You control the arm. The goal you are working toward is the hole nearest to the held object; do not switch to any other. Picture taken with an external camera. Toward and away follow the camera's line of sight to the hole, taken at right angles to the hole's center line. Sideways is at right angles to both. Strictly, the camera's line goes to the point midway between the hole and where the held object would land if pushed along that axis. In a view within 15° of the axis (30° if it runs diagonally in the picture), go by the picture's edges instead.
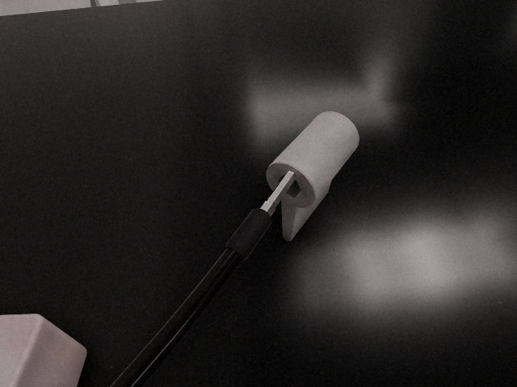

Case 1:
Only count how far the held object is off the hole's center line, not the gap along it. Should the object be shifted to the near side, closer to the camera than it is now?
No
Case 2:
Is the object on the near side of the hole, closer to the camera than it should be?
Yes
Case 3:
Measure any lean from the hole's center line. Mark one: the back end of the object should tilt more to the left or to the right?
left
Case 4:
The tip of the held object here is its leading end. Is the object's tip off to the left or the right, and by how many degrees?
The left, 4°
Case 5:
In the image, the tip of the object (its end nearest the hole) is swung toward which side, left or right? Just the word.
left
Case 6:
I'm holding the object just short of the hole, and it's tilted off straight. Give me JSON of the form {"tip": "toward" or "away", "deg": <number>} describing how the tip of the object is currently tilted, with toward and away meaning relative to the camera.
{"tip": "away", "deg": 3}
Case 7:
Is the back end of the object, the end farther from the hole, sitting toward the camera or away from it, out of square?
Toward the camera
